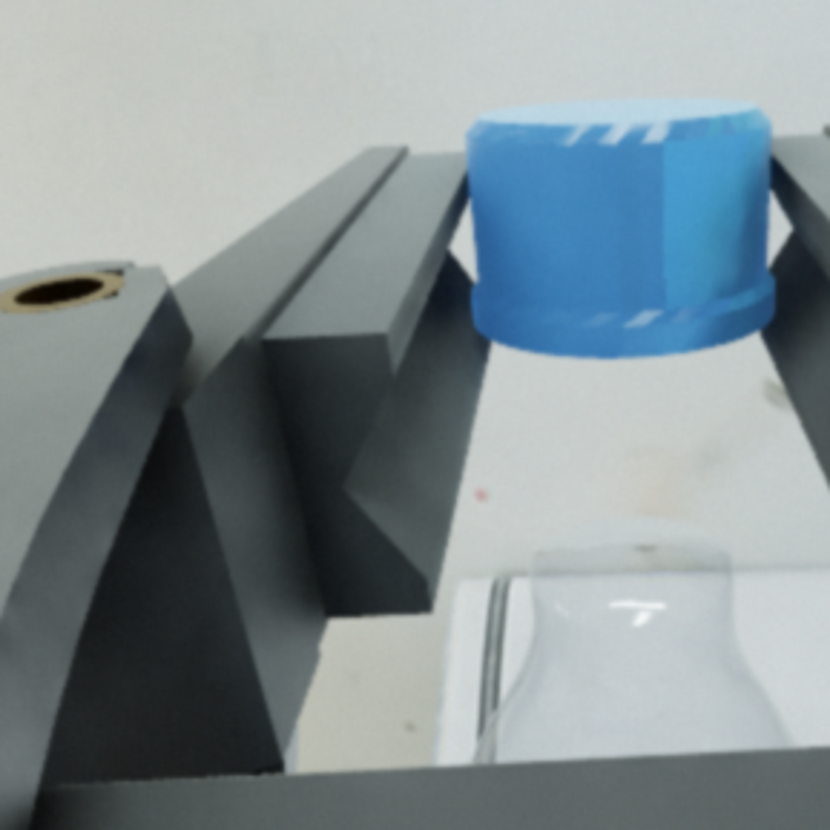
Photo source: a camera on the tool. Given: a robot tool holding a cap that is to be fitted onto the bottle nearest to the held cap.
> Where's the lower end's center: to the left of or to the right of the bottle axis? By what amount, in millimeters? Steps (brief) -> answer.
Lower end at [623, 310], bottle at [631, 564]
Gap along the axis ≈ 33.9 mm
Pushed straight on, it lands at [631, 574]
Its miss has a component of 0.2 px right
Scale that way ≈ 7.95 px/mm
Offset = 0.2 / 7.95 = 0.0 mm
Answer: 0.0 mm
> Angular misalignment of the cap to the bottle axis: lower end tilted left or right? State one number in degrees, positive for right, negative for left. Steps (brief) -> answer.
Lower end at [623, 310]
20 mm back along its center line: [617, 118]
If it were straight, that would be at [617, 118]
The difference has a component of 0.3 px left
At about 9.9 px/mm, that's 0.3 / 9.9 = 0.0 mm
Its back end leans asin(0.0 / 20) = 0° that way
Answer: 0
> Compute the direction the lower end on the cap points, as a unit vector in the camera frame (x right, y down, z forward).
[0.04, 0.91, 0.41]
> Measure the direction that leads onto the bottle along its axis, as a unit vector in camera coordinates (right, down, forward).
[0.04, 0.91, 0.42]
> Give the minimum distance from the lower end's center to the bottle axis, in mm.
2.4
